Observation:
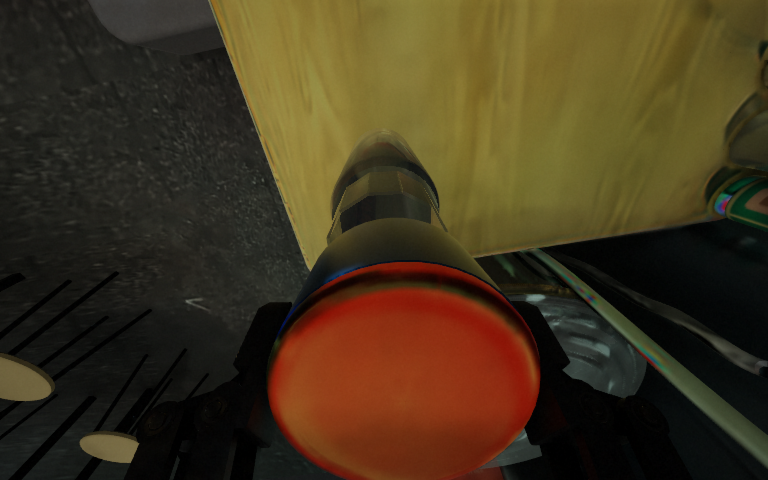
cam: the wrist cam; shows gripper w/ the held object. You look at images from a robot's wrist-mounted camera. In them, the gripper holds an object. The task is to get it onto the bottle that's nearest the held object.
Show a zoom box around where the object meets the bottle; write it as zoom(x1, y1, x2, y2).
zoom(200, 100, 580, 480)
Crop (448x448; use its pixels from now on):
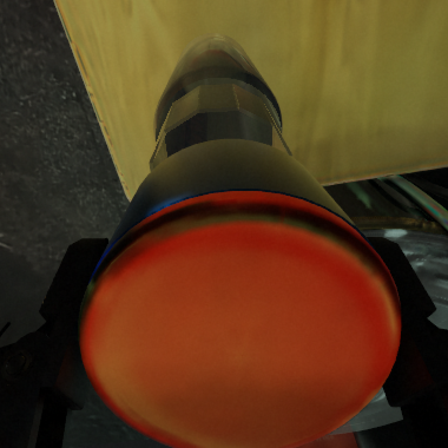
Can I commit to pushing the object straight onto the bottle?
No. Swing the object's rear end 12° away from the camera, pivoting on its leading end. Move the object 5 mm toward the camera. Then slide it straight on.
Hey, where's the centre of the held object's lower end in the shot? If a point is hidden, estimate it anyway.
(228, 235)
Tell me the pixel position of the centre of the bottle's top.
(221, 175)
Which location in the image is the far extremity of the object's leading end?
(235, 314)
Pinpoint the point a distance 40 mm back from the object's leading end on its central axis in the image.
(241, 350)
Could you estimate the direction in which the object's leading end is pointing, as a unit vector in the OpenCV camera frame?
[-0.02, -0.30, 0.95]
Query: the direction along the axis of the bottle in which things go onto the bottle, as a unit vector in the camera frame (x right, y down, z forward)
[-0.03, -0.50, 0.87]
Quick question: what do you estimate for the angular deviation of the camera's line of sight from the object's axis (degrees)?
31°
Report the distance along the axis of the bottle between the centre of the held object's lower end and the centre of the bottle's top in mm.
29 mm
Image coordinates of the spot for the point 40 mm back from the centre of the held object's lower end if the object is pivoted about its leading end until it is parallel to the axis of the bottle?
(241, 378)
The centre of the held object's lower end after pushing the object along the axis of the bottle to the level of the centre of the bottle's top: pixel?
(224, 184)
